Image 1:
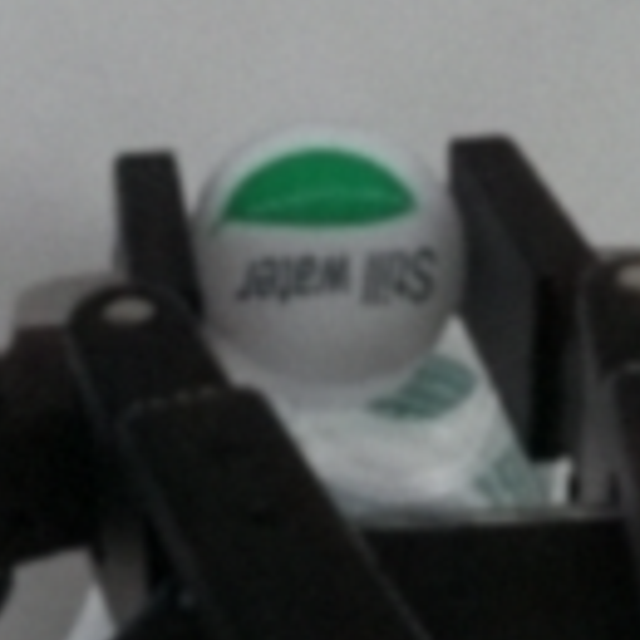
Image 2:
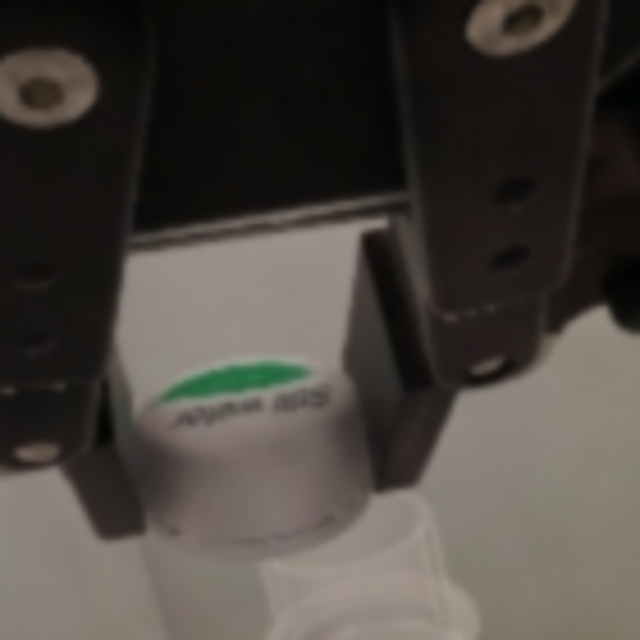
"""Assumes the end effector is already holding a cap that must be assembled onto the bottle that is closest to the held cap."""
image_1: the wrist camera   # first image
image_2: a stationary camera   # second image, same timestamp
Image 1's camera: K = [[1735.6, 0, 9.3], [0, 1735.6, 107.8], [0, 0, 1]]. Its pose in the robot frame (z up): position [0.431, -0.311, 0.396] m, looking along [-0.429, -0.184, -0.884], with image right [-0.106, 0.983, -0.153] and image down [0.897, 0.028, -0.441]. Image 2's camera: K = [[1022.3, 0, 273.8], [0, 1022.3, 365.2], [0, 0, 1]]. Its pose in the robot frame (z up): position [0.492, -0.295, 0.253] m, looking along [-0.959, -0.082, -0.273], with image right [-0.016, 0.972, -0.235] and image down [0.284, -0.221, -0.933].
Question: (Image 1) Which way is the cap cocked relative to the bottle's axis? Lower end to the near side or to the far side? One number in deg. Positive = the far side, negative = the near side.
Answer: 6

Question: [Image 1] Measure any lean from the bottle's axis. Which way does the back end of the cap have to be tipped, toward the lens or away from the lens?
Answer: Away from the lens

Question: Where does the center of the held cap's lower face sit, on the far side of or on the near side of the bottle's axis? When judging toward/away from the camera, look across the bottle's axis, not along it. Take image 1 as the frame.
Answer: far side

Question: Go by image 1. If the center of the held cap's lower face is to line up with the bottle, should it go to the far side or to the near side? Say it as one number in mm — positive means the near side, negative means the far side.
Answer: 4

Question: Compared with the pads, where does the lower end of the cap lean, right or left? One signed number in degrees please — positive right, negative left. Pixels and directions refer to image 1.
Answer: 0

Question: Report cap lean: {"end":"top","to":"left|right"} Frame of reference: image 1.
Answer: {"end":"top","to":"right"}
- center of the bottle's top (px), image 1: (401, 334)
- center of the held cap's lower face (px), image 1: (312, 279)
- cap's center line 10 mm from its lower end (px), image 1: (321, 259)
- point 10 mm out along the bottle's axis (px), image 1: (405, 306)
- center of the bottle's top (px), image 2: (342, 527)
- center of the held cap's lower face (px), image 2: (260, 498)
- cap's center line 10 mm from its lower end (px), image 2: (251, 437)
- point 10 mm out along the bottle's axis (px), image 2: (326, 463)
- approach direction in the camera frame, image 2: [0.24, 0.93, 0.27]
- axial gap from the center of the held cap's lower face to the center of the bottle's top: 5 mm
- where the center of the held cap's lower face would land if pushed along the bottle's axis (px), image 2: (268, 528)
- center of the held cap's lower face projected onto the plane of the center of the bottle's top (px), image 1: (312, 293)

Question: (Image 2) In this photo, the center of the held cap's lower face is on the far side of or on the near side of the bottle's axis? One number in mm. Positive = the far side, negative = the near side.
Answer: 6

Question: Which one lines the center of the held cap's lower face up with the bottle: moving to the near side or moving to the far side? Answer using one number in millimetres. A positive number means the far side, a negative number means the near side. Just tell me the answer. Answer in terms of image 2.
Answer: -6
